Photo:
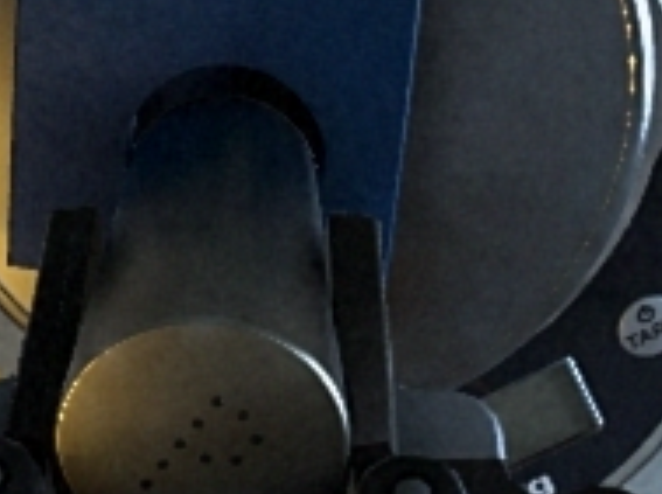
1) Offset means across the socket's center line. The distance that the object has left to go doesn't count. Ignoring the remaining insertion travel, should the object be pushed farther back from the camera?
No.
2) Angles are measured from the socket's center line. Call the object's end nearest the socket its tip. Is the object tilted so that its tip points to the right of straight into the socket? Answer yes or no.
no
